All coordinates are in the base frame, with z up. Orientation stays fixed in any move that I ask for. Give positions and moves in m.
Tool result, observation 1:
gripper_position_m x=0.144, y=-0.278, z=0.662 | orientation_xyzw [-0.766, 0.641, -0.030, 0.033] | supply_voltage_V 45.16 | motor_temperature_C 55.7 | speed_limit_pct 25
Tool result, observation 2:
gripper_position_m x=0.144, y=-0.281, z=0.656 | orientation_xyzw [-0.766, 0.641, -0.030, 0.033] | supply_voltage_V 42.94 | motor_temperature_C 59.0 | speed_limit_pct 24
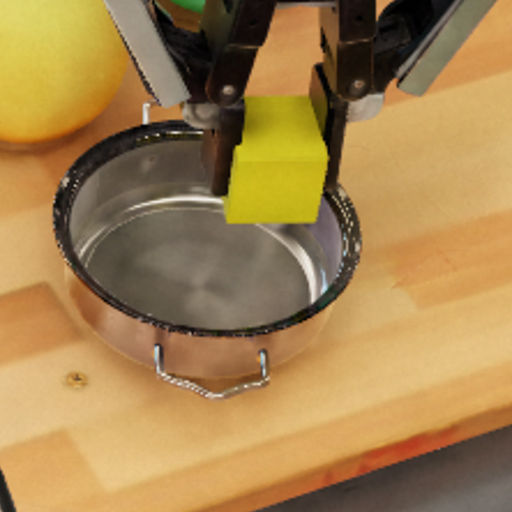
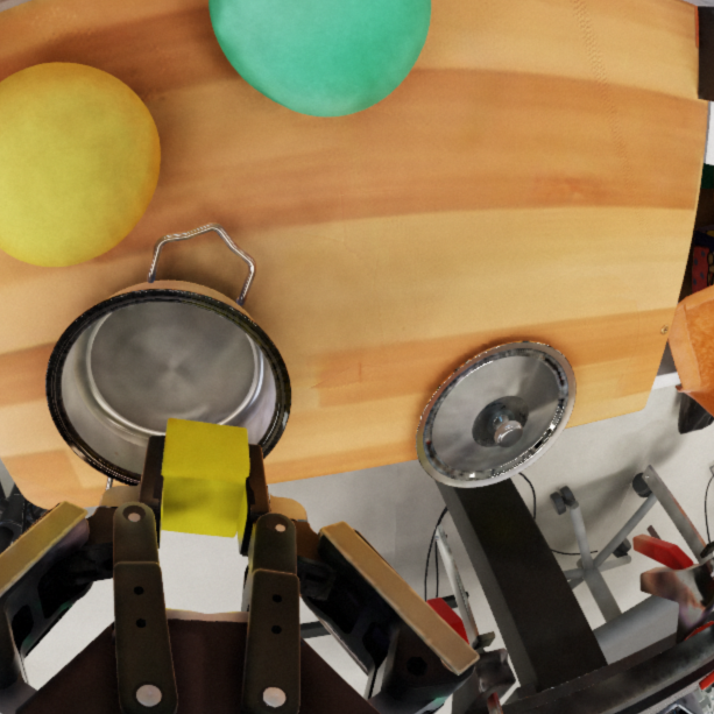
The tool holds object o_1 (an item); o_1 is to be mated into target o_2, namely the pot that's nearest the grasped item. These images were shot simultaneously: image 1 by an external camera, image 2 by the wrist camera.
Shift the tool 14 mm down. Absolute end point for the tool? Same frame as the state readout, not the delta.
x=0.144, y=-0.281, z=0.642
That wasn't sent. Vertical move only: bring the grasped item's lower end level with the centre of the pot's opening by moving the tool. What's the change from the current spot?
x=0.000, y=0.000, z=-0.019
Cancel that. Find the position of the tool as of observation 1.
x=0.144, y=-0.278, z=0.662
